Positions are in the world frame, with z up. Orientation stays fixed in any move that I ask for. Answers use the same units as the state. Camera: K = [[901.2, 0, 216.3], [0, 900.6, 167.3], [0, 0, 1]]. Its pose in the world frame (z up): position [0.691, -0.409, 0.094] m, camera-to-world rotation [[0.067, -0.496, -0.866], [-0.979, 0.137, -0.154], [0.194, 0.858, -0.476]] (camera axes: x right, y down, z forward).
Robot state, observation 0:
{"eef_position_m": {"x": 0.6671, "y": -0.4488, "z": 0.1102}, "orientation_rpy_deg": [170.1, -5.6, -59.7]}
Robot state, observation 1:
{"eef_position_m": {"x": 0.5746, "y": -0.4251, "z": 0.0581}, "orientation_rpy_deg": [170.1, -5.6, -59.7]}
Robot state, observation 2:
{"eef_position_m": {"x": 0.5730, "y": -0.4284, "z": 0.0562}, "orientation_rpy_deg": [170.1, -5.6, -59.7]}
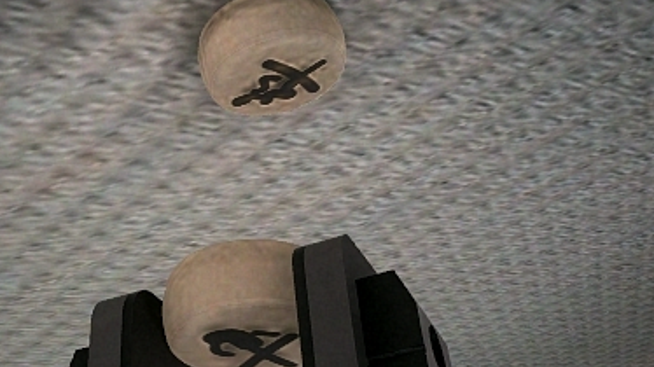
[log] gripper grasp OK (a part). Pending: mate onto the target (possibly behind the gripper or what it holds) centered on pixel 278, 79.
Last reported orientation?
[170.1, -5.6, -59.7]
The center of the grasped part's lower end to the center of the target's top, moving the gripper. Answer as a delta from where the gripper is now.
{"x": -0.0027, "y": -0.0130, "z": -0.0353}
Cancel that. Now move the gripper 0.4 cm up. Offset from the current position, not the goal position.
{"x": 0.0000, "y": 0.0000, "z": 0.0040}
